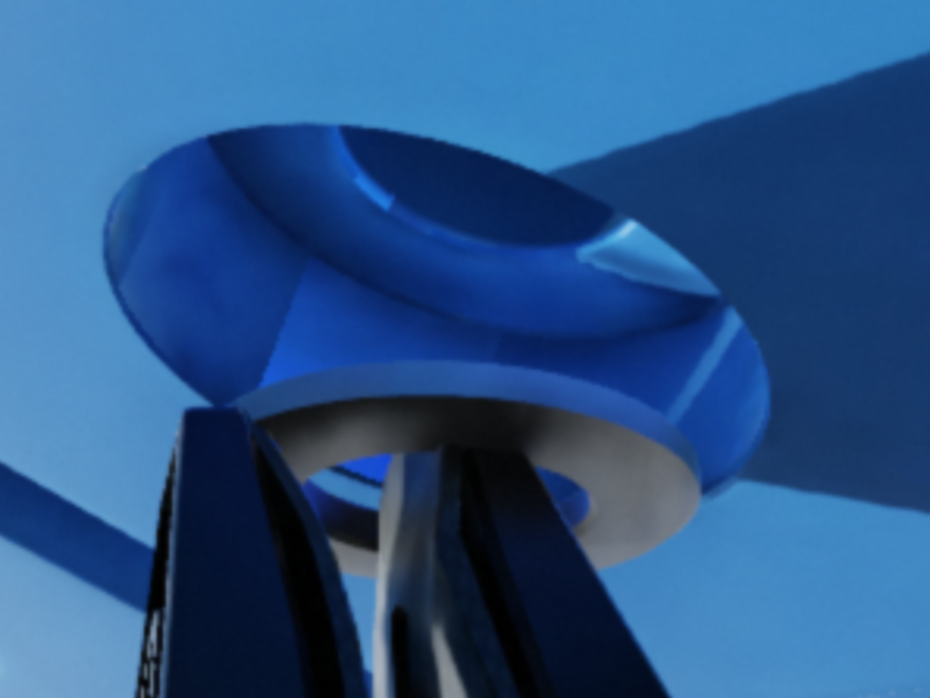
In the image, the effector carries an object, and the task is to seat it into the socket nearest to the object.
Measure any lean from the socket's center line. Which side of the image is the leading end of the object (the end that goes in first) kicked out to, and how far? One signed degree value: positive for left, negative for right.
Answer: 14°

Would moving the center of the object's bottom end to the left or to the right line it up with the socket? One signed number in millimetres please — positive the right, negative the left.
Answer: -3.4

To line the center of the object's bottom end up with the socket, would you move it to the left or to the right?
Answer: Left

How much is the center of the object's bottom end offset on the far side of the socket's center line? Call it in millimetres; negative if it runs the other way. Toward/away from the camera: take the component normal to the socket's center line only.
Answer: 4.2

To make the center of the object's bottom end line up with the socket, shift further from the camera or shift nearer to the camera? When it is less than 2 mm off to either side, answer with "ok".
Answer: Nearer

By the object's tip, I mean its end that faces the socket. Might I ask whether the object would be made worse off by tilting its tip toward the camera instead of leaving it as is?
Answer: Yes
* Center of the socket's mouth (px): [422, 351]
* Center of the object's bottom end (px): [445, 466]
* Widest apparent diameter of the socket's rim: 680 px
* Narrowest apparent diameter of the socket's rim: 348 px
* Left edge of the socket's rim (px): [100, 250]
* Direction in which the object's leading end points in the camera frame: [0.04, -0.89, 0.46]
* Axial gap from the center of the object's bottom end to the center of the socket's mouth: 4.7 mm
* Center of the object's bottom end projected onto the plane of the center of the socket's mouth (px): [465, 400]
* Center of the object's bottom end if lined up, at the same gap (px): [401, 418]
